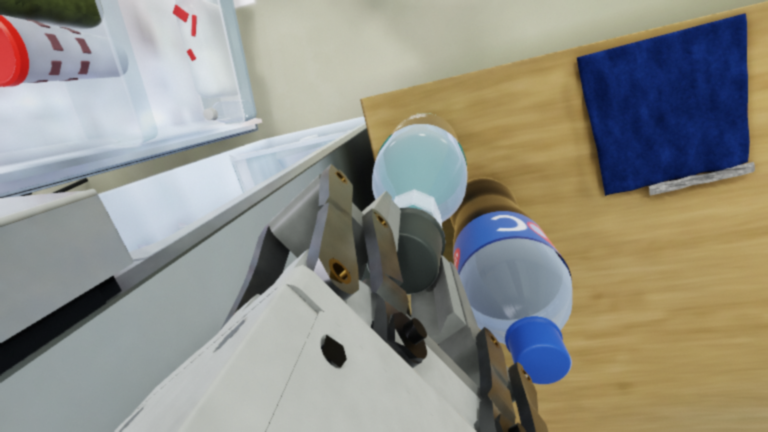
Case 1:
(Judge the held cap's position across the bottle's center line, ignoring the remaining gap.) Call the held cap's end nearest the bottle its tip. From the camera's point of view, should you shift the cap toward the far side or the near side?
The near side
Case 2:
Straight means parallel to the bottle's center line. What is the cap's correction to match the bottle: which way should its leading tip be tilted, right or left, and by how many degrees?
Left, 5 degrees
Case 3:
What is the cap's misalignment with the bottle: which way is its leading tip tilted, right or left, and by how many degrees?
Right, 5 degrees
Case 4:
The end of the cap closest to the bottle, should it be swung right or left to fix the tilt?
It should be swung left.
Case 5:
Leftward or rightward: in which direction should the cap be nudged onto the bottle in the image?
Rightward
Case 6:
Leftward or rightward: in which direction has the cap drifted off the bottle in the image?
Leftward
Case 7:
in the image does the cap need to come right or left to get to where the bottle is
right
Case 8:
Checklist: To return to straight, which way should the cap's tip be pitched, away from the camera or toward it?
The tip should be pitched 3° away from the camera.
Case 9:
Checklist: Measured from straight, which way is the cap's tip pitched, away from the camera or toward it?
The tip is pitched 3° toward the camera.
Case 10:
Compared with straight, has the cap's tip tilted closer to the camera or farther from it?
Closer to the camera.
